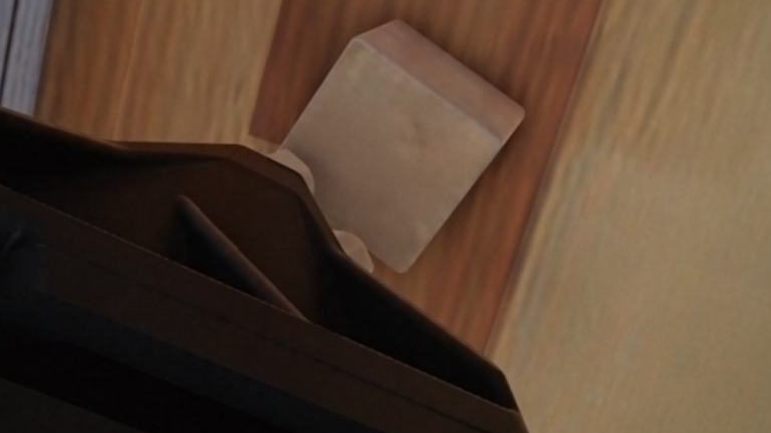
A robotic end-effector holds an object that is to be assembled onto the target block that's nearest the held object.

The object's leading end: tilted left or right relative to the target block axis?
right
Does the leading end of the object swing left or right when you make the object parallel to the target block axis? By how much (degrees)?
6 degrees left
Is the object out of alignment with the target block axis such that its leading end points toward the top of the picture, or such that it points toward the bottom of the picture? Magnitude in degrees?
2 degrees down
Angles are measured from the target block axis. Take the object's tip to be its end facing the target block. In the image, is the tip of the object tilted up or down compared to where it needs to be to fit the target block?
down
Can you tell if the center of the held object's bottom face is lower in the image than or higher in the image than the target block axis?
lower
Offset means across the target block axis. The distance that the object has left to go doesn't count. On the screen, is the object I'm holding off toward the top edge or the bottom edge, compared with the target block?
bottom
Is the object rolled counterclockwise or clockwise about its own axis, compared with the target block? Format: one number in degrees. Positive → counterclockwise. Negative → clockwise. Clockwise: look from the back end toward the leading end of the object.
-14
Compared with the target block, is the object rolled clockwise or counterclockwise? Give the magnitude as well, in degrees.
14 degrees clockwise
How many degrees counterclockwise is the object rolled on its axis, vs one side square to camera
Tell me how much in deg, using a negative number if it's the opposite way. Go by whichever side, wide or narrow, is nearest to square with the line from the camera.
+10
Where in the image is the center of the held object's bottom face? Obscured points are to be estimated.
[284, 248]
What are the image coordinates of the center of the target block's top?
[377, 158]
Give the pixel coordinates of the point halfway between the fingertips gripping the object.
[212, 236]
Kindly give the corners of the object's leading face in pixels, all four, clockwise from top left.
[189, 231], [290, 141], [387, 267], [278, 351]
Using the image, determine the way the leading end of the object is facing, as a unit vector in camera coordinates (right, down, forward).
[0.45, -0.16, 0.88]
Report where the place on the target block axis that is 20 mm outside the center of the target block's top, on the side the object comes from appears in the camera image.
[343, 186]
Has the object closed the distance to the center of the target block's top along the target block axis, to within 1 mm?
no
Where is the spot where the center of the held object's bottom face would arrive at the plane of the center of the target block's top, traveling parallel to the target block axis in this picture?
[306, 229]
